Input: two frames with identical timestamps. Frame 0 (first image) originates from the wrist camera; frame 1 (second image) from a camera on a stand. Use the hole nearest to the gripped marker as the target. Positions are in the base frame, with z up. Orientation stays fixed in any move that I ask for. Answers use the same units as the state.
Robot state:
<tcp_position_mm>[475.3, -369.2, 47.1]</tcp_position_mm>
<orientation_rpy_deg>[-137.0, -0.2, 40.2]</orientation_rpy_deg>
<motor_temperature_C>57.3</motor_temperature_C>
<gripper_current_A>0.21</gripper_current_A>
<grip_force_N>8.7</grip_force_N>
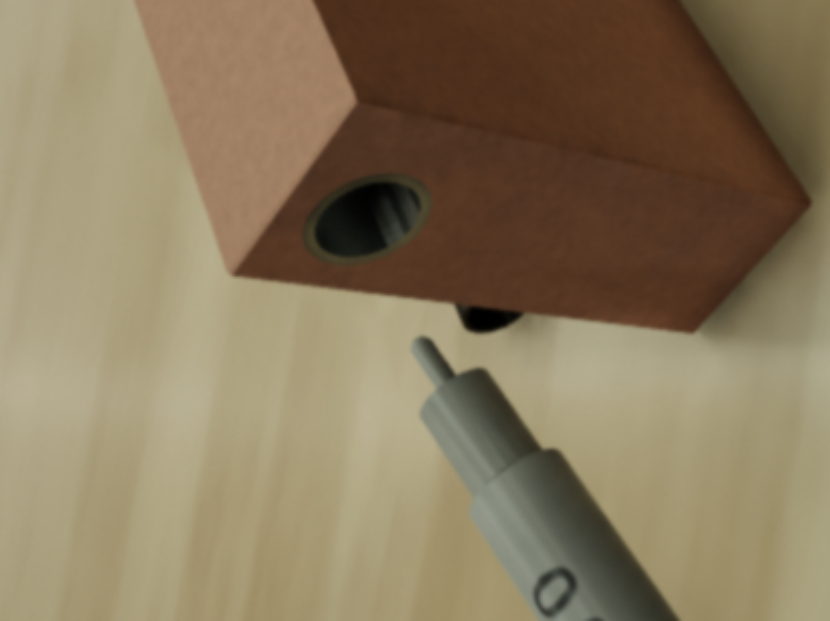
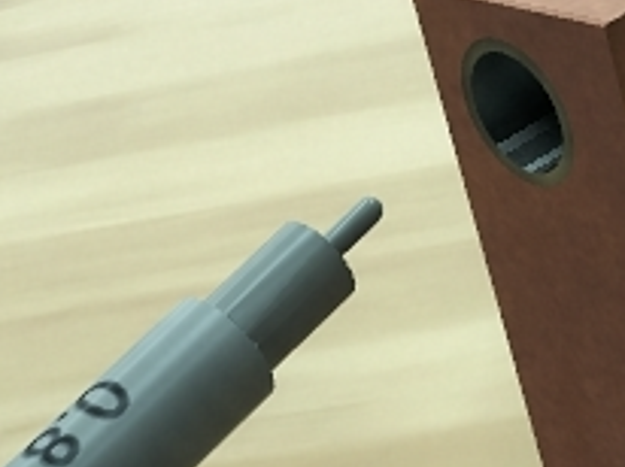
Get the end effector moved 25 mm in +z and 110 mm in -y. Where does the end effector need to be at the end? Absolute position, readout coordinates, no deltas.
[475.3, -479.2, 72.1]
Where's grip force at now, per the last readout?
8.7 N
